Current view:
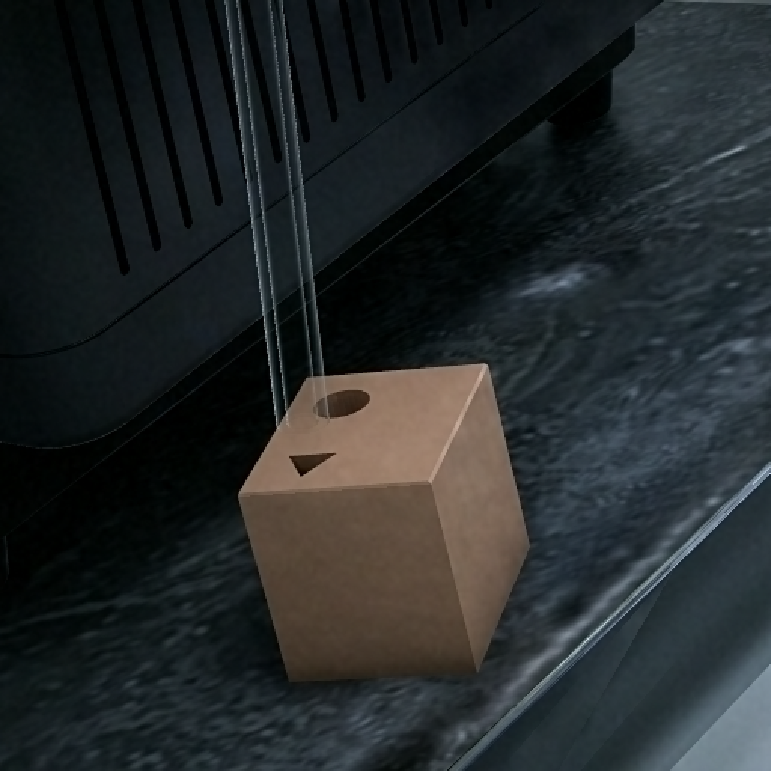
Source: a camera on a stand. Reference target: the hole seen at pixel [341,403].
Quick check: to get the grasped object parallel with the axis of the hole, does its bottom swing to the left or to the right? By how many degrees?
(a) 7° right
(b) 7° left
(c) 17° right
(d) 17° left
a

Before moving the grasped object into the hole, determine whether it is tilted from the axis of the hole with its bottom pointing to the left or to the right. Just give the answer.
left

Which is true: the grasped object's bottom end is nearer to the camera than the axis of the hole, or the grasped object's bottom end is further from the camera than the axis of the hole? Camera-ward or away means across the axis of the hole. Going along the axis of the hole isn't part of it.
nearer

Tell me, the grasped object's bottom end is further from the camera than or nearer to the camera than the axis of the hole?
nearer

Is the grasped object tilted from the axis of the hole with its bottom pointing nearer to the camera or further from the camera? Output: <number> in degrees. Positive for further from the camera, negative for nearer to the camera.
-2
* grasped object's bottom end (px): (302, 423)
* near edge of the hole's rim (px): (344, 416)
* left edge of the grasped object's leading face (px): (276, 426)
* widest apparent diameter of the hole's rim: 59 px
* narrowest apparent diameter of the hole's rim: 25 px
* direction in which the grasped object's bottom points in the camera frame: [0.10, 0.92, 0.39]
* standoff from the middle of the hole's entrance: 0.8 mm
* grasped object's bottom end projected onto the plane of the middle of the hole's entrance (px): (303, 427)
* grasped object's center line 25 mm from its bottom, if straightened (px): (272, 306)
